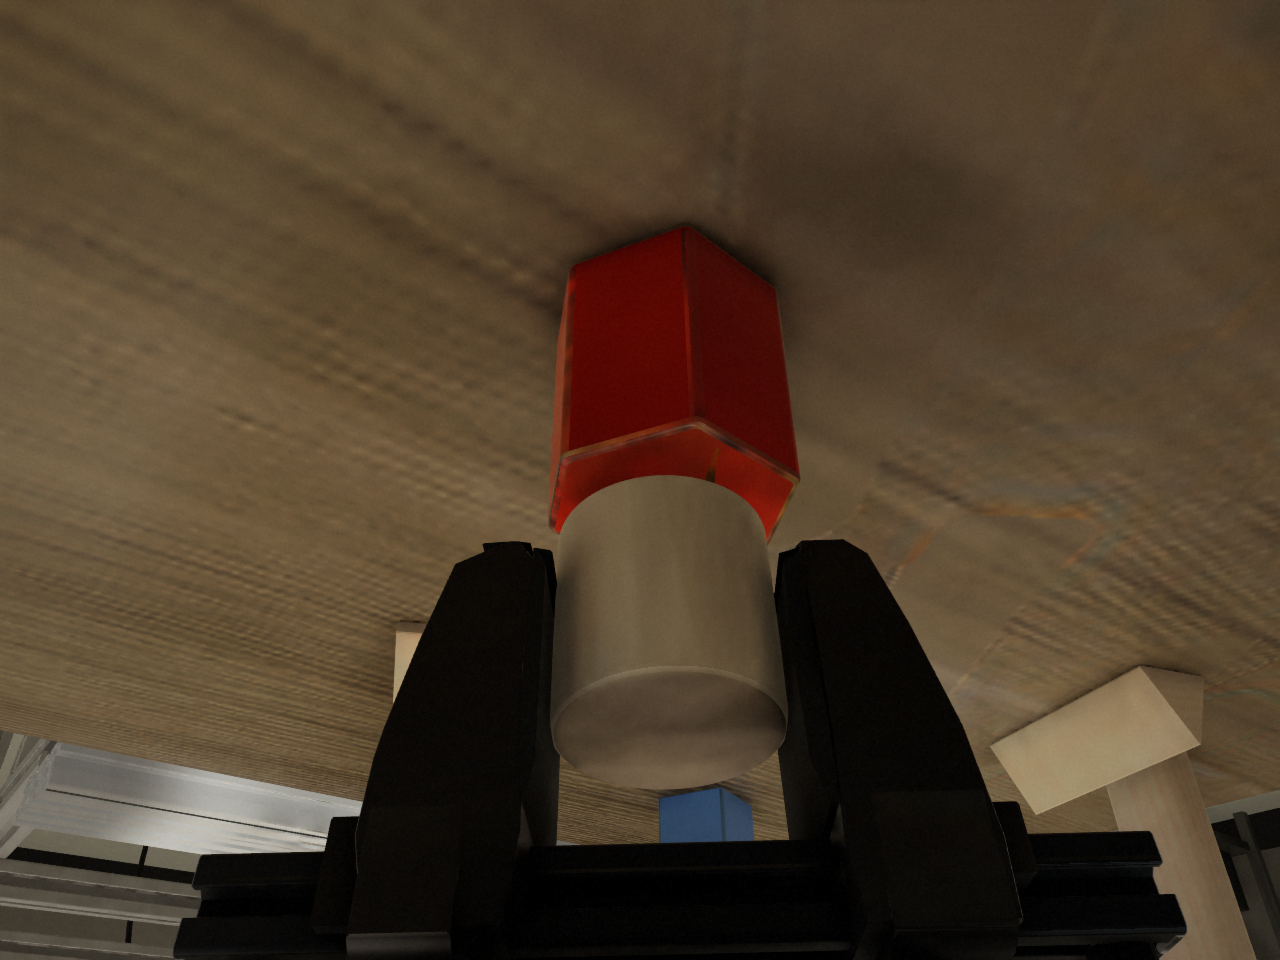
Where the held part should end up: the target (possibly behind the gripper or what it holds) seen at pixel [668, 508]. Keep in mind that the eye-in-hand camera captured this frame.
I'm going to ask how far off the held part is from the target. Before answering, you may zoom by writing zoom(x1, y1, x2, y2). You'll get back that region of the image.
zoom(410, 250, 1010, 850)
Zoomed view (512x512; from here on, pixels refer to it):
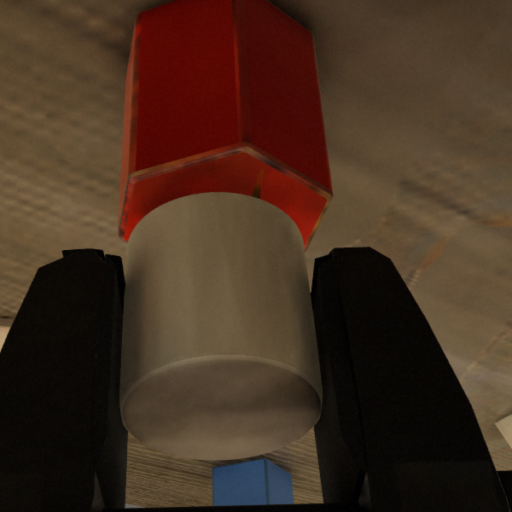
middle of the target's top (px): [220, 220]
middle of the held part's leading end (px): [215, 251]
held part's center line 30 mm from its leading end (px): [221, 414]
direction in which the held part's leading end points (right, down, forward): [-0.01, -0.73, 0.68]
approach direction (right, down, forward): [-0.01, -0.82, 0.58]
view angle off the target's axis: 57 degrees
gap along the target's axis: 11.9 mm
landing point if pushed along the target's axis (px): [213, 192]
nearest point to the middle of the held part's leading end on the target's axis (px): [222, 277]
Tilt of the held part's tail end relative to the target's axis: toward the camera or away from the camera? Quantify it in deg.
toward, 8 degrees
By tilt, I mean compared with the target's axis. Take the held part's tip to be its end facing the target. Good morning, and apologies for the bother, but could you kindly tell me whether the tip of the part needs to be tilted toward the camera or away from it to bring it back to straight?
Toward
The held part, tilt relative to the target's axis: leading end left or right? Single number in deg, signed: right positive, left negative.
-1
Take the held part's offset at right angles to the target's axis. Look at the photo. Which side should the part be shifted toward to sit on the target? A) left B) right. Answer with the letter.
B
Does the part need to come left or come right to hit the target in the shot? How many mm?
Right, 1.2 mm
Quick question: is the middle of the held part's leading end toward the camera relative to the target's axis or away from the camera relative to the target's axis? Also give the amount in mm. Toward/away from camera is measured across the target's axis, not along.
toward, 9.0 mm
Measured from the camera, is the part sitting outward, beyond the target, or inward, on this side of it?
Inward
